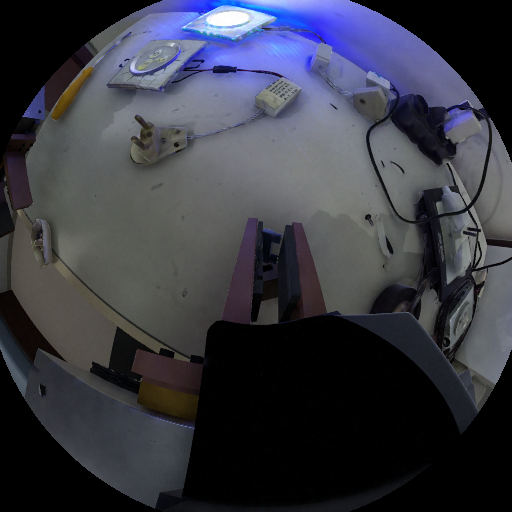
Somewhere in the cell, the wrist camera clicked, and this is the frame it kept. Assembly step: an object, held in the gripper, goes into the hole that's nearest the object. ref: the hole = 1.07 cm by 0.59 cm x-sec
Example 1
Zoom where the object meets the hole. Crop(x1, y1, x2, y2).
crop(230, 210, 330, 310)
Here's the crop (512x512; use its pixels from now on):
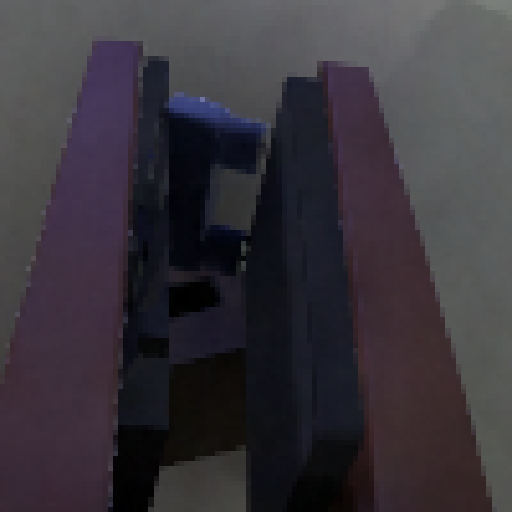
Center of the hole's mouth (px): (172, 301)
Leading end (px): (193, 265)
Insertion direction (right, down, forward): [0.13, 0.82, 0.56]
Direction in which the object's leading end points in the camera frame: [-0.07, 0.78, 0.62]
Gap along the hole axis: 9.3 mm
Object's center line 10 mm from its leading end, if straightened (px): (183, 182)
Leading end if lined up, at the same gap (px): (163, 233)
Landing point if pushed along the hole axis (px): (201, 333)

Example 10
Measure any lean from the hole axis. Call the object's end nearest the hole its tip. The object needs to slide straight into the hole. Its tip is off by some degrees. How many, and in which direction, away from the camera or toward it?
4 degrees, away from the camera.

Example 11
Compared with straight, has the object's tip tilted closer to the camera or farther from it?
Farther from the camera.

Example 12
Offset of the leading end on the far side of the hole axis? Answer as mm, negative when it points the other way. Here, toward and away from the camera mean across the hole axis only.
-6.4

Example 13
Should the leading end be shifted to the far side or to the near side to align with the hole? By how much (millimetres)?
6.4 mm to the far side

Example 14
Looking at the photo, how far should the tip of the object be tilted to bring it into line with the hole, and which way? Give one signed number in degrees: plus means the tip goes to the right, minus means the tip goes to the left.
12°

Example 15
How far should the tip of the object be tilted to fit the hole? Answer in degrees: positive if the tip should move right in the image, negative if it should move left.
+12°

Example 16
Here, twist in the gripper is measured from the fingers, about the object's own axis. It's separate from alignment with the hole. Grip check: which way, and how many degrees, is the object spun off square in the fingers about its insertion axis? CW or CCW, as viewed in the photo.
CW 19°

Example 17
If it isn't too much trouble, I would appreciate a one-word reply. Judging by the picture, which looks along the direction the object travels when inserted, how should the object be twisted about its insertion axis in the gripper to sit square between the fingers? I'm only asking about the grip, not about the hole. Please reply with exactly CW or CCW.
CCW

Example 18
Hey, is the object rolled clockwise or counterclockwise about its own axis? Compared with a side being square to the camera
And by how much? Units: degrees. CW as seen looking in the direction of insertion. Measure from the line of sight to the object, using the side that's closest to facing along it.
13° clockwise

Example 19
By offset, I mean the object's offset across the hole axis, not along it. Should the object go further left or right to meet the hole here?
left

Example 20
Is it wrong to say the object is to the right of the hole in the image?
No

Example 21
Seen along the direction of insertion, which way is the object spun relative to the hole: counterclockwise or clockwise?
It's spun clockwise.

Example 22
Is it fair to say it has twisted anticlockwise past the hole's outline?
No
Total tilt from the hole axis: 12°
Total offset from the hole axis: 6.9 mm
